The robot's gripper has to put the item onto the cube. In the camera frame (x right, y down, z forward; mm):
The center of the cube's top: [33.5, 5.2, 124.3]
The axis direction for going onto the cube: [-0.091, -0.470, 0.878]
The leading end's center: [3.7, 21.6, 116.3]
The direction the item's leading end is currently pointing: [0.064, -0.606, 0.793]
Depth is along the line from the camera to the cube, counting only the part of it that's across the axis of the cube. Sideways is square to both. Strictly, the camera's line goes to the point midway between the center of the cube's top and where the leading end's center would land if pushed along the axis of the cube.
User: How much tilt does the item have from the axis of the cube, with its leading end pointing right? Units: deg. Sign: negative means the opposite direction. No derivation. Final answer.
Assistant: 11.7

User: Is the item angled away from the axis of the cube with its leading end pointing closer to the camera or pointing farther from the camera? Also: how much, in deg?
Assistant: 5.3 degrees closer

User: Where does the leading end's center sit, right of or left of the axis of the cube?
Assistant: Left
